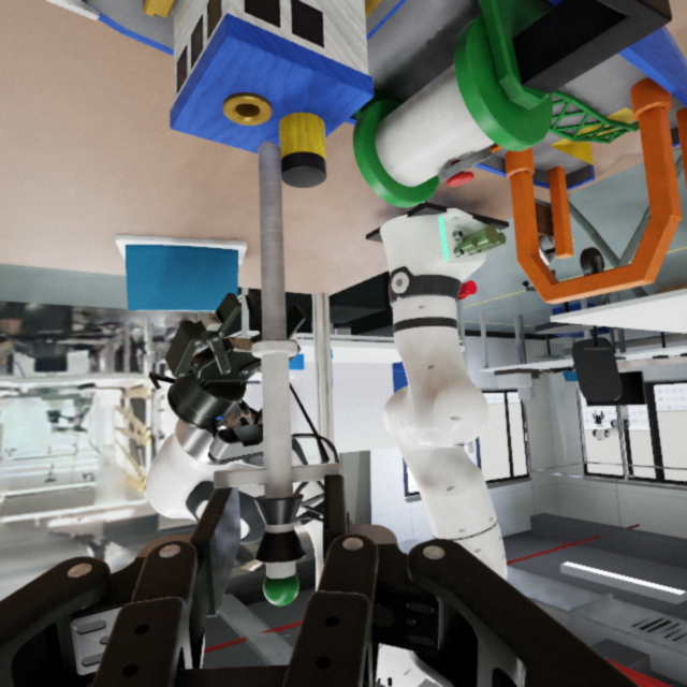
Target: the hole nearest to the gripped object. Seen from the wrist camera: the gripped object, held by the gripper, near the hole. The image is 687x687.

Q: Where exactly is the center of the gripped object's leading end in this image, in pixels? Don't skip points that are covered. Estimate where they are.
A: [269, 144]
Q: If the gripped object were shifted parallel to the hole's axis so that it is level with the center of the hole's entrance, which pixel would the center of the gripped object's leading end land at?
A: [268, 119]
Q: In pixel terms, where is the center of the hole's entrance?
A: [247, 112]
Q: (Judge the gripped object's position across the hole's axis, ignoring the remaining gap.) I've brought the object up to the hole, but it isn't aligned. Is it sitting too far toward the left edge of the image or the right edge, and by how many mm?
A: The right edge, 7.3 mm
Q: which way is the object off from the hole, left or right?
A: right
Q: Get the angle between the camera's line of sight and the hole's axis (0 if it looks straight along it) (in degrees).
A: 58 degrees
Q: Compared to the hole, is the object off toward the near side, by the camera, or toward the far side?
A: Toward the far side, 3.4 mm.
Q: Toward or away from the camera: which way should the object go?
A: Toward the camera
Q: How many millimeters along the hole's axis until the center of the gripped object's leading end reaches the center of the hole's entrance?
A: 9.8 mm
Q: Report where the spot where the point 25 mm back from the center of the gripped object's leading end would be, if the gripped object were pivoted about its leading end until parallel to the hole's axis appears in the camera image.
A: [270, 211]
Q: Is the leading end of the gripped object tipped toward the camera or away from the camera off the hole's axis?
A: away
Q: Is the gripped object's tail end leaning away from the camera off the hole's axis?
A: no
